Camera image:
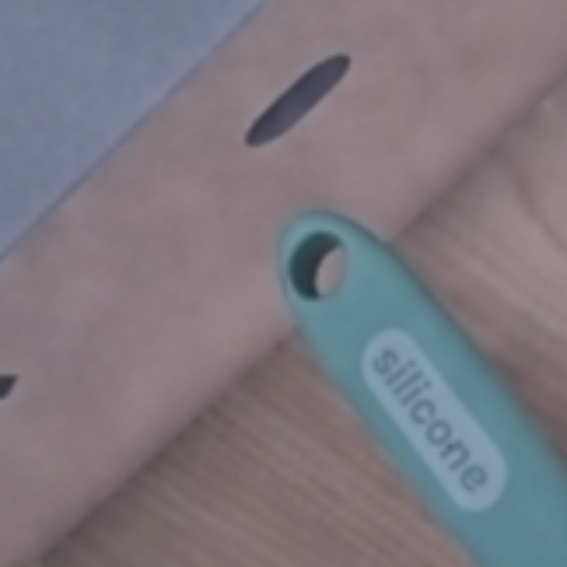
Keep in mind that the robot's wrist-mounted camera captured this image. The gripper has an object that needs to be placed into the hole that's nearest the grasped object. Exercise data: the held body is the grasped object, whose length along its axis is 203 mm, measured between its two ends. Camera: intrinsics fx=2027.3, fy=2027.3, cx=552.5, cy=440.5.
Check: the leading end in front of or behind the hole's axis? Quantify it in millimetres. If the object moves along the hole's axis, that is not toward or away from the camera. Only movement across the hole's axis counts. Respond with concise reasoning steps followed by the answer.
Leading end at (294, 224), hole at (298, 100)
Gap along the axis ≈ 13.6 mm
Pushed straight in, it lands at (226, 134)
Its miss has a component of 17.1 px toward the viewer
Scale that way ≈ 3.38 px/mm
Offset = 17.1 / 3.38 = 5.1 mm
=> 5.1 mm in front

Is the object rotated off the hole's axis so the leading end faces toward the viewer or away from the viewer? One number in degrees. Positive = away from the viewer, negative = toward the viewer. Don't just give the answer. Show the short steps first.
If it were straight, the object would be seen about 71° from end-on
It's seen about 55° from end-on
Its tail end leans 71 - 55 = 16° toward the viewer, so its leading end points away from the viewer
=> +16
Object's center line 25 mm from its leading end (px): (413, 376)
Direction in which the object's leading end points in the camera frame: [-0.57, -0.70, 0.43]
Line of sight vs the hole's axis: 68°
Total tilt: 16°
